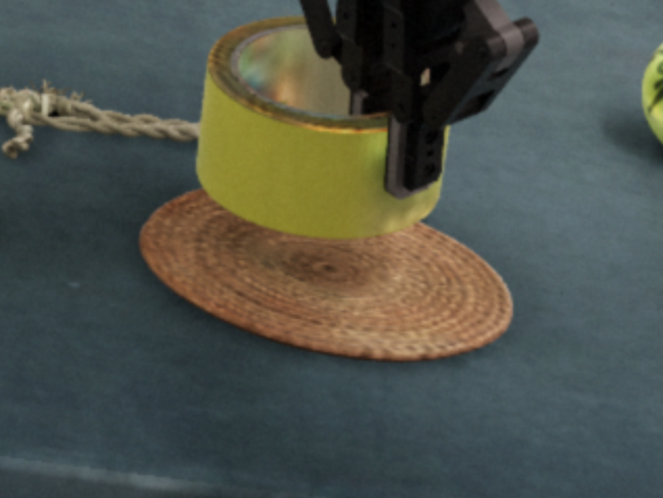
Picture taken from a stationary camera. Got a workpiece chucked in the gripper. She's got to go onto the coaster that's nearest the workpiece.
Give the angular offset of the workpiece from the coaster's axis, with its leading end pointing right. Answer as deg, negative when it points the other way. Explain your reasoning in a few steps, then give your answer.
Leading end at (317,178)
50 mm back along its center line: (331,70)
If it were straight, that would be at (343,67)
The difference has a component of 10.9 px left
At about 2.47 px/mm, that's 10.9 / 2.47 = 4.4 mm
Its back end leans asin(4.4 / 50) = 5° that way, so its leading end points right
Answer: 5

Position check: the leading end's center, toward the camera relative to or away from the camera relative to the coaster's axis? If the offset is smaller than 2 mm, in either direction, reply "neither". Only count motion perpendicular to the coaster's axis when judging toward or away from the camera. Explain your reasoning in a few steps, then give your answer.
Leading end at (317,178), coaster at (326,264)
Gap along the axis ≈ 29.6 mm
Pushed straight on, it lands at (303,243)
Its miss has a component of 15.8 px away from the camera
Scale that way ≈ 0.96 px/mm
Offset = 15.8 / 0.96 = 16.5 mm
Answer: away

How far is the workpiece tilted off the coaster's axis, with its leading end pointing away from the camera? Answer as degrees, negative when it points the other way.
7

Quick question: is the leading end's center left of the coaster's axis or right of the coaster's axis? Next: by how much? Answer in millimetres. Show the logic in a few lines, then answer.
Leading end at (317,178), coaster at (326,264)
Gap along the axis ≈ 29.6 mm
Pushed straight on, it lands at (303,243)
Its miss has a component of 27.8 px left
Scale that way ≈ 2.43 px/mm
Offset = 27.8 / 2.43 = 11.4 mm
Answer: left, 11.4 mm
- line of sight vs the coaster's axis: 67°
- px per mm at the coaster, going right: 2.4
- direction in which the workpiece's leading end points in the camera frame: [-0.09, 0.87, 0.49]
